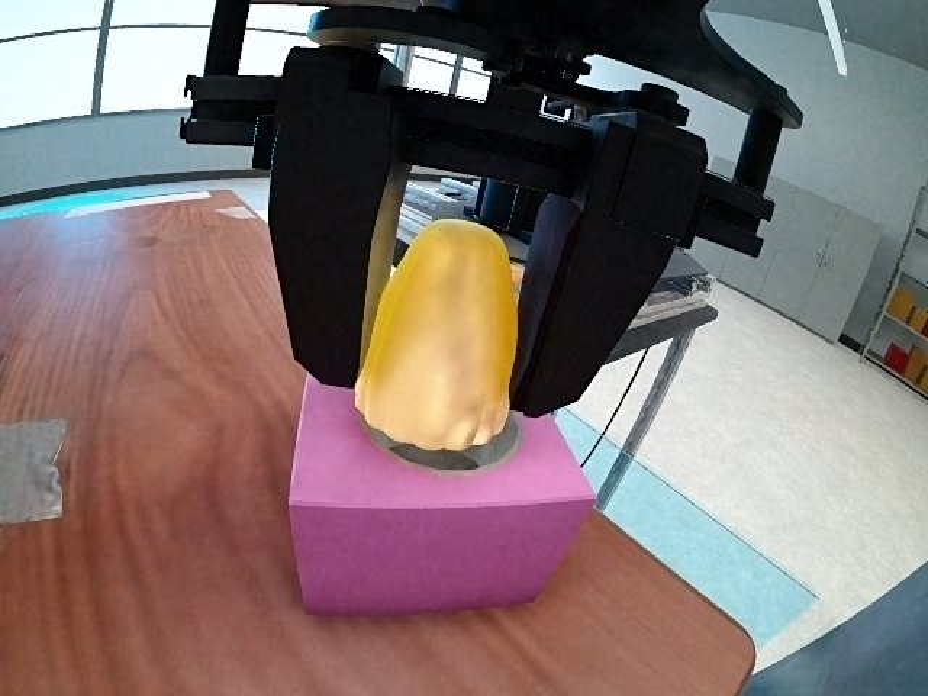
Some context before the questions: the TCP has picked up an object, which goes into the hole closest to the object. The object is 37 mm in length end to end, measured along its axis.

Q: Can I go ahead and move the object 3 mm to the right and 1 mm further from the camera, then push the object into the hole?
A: No. Tilt the object's top 5° nearer to the camera, pivoting on its lower end. Then make that move, and push it straight in.
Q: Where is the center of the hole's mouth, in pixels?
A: (443, 414)
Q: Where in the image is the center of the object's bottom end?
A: (431, 405)
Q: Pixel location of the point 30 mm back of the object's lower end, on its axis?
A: (460, 261)
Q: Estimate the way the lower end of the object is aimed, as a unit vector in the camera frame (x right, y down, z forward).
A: [-0.20, 0.90, 0.39]
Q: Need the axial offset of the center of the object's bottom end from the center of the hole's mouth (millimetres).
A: 2 mm
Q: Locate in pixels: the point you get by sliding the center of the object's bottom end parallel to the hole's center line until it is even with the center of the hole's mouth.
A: (429, 415)
